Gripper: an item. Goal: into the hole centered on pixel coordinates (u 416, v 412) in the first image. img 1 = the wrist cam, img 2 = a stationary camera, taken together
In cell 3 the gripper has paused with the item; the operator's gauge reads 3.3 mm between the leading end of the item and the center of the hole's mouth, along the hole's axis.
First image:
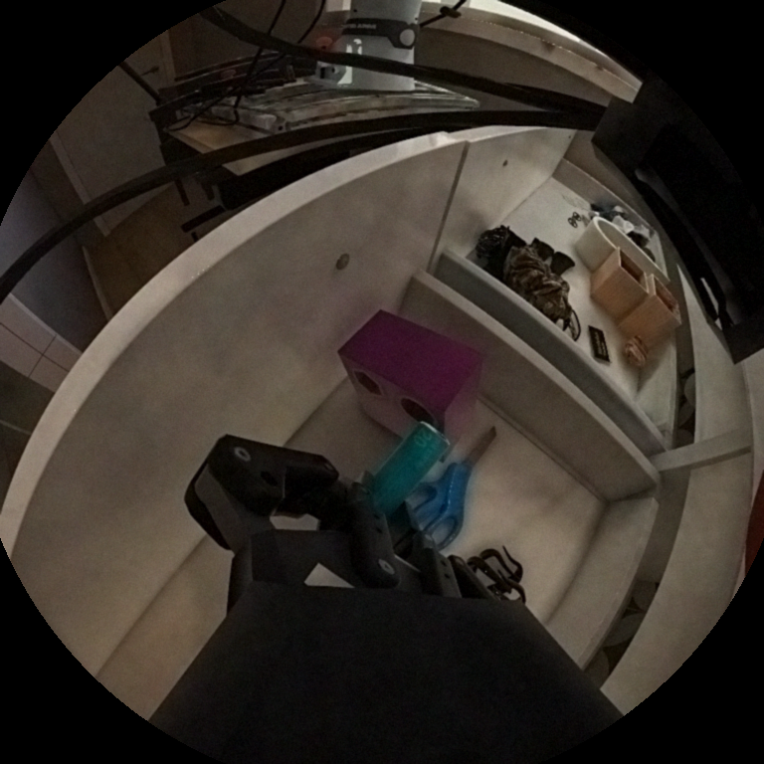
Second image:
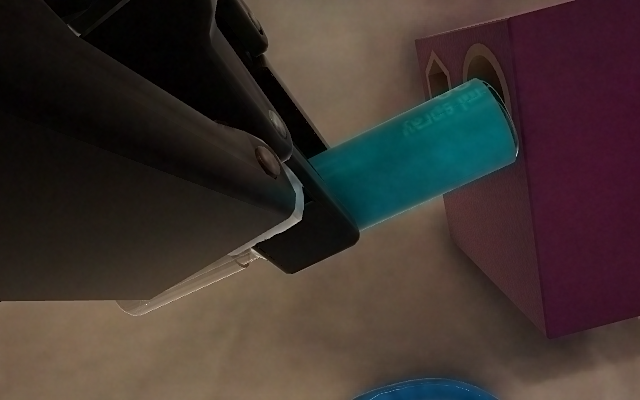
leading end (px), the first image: [436, 431]
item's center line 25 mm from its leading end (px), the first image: [409, 464]
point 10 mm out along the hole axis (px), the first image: [407, 424]
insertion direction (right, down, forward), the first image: [0.62, -0.70, 0.35]
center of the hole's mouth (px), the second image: [484, 99]
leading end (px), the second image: [500, 117]
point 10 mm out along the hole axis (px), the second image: [450, 108]
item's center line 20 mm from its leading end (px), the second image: [426, 152]
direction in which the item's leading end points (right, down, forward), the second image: [0.89, -0.42, -0.16]
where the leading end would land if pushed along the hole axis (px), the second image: [512, 114]
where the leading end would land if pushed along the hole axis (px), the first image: [439, 427]

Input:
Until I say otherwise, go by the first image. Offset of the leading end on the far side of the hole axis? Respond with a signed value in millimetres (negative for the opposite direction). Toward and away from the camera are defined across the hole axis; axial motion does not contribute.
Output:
-2.4

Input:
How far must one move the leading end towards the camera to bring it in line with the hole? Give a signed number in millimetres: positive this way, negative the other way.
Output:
-2.4

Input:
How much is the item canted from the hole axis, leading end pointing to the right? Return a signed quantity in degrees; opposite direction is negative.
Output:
1.9

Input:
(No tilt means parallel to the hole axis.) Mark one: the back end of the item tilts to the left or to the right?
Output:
left

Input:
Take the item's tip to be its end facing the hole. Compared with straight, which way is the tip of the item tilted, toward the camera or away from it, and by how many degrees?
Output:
Toward the camera, 13.6°

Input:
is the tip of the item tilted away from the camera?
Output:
no

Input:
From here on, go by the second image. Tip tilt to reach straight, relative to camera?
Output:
8.2° away from the camera.

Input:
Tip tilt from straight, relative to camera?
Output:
8.2° toward the camera.

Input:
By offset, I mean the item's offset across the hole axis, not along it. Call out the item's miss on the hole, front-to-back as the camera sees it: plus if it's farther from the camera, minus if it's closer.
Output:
-15.4 mm

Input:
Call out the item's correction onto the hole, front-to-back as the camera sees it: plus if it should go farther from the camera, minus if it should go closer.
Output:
+15.4 mm
